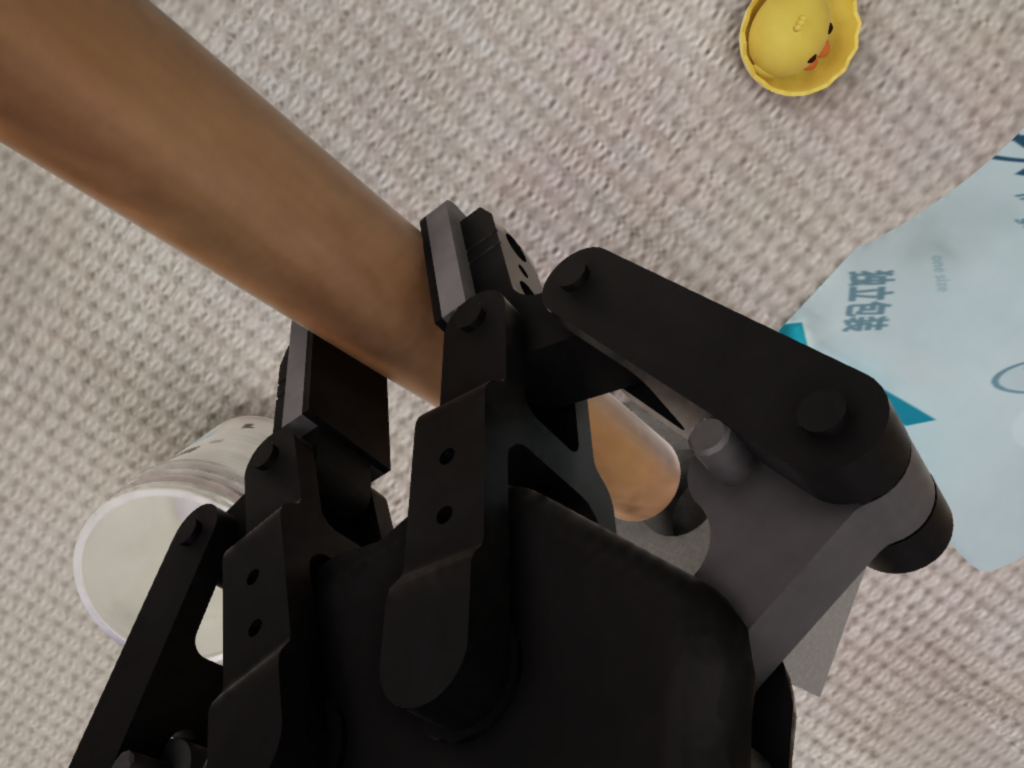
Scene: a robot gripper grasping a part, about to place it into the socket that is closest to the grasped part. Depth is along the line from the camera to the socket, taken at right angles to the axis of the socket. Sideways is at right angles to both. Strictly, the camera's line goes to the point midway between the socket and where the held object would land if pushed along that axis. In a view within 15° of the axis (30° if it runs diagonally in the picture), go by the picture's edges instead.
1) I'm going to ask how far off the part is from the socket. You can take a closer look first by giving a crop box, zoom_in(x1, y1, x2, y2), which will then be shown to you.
zoom_in(510, 360, 740, 590)
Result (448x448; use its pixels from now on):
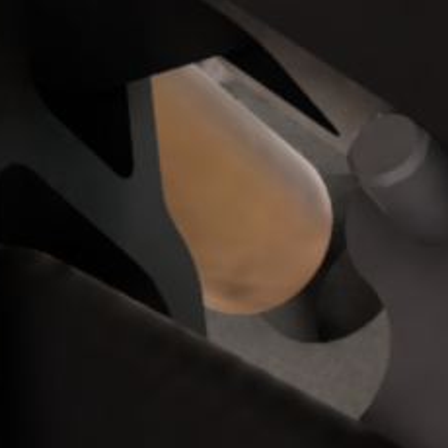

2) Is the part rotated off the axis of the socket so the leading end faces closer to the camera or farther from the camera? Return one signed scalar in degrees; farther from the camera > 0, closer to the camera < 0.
10.2

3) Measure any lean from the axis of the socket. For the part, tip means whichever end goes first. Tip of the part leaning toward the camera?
No

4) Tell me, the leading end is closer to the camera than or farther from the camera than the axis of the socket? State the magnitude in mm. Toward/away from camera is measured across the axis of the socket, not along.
3.5 mm closer

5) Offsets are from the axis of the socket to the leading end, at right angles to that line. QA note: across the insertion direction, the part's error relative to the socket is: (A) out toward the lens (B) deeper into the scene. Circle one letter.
A
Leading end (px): (251, 229)
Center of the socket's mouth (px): (326, 256)
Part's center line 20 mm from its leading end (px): (198, 191)
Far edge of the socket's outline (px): (268, 216)
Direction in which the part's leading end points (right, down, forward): [0.52, 0.38, 0.76]
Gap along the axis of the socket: 24.8 mm
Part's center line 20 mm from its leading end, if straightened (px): (182, 181)
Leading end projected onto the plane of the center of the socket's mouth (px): (327, 283)
